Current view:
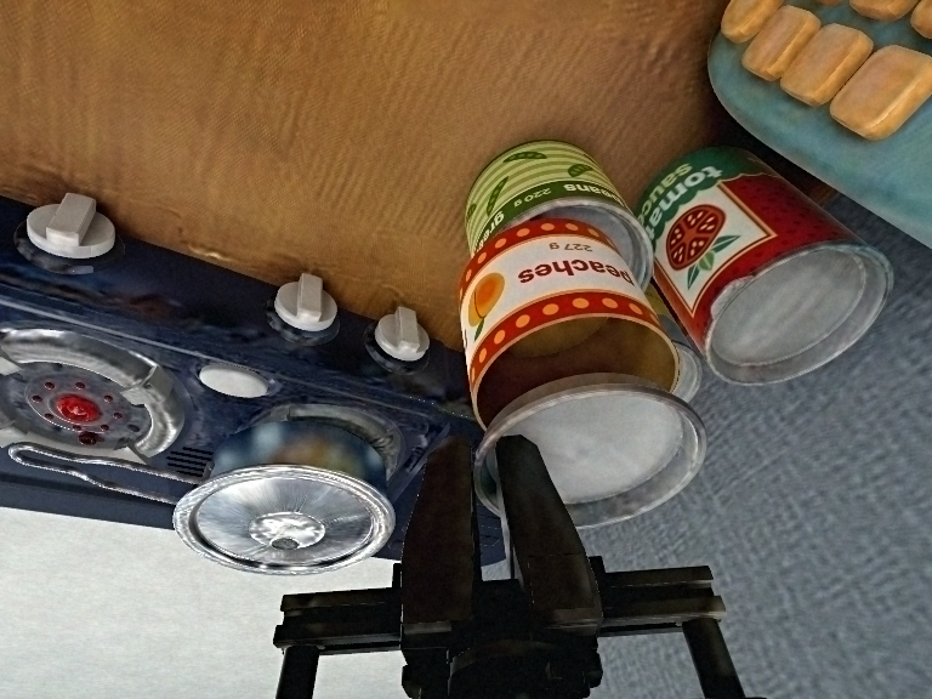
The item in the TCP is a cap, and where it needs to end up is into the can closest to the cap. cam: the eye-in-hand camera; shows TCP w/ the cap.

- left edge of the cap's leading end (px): (485, 470)
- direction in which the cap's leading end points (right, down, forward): [-0.06, -0.67, 0.74]
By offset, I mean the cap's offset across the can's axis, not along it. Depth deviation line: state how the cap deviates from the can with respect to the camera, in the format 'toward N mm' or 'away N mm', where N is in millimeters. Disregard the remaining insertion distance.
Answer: away 3.2 mm
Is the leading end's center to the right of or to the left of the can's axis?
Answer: left
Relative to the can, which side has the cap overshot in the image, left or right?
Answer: Left
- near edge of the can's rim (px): (552, 322)
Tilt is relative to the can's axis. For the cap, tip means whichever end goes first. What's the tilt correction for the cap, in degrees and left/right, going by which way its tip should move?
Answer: 2° left
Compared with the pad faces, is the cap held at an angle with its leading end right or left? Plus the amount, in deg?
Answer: 2° left
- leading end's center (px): (581, 444)
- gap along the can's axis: 16.9 mm
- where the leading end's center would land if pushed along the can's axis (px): (567, 401)
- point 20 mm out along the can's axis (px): (592, 443)
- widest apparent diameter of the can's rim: 203 px
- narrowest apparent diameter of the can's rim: 129 px
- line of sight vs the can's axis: 51°
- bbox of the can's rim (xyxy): [477, 316, 675, 452]
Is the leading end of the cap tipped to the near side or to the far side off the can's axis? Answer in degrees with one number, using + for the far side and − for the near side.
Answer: 2
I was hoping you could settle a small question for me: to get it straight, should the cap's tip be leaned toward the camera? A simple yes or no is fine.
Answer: Yes
